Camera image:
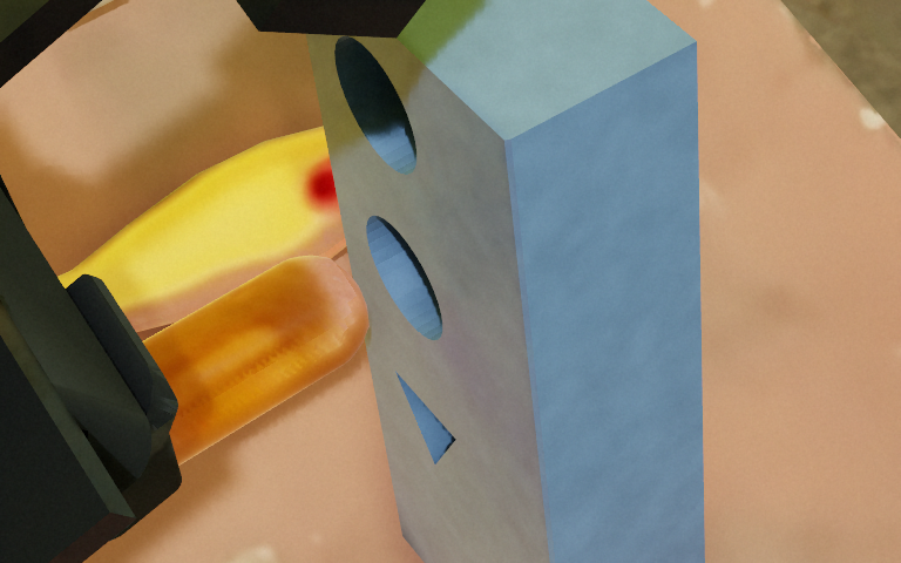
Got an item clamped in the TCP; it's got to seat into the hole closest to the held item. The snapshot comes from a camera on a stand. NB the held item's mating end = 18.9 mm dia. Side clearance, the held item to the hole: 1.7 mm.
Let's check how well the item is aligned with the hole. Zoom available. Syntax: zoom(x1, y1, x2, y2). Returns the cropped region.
zoom(190, 80, 610, 500)
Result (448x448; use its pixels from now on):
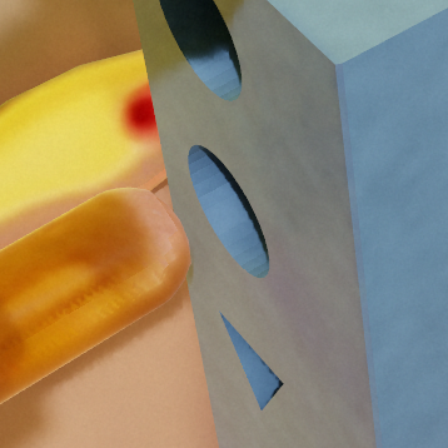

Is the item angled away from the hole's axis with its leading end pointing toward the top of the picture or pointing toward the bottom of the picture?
Up

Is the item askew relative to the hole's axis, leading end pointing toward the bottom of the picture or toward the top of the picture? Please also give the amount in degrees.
Up, 2 deg

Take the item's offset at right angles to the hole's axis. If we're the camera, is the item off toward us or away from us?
toward us

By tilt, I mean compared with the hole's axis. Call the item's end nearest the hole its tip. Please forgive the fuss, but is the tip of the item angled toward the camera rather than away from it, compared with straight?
Yes

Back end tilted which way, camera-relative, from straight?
Away from the camera.

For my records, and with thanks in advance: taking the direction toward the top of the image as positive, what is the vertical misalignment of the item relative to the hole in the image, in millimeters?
+2 mm
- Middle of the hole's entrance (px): (228, 211)
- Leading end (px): (179, 220)
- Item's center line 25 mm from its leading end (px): (33, 306)
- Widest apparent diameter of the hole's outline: 149 px
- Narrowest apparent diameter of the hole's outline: 44 px
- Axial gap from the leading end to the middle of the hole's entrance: 8 mm
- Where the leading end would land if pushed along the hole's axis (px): (223, 196)
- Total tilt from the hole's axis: 7 deg
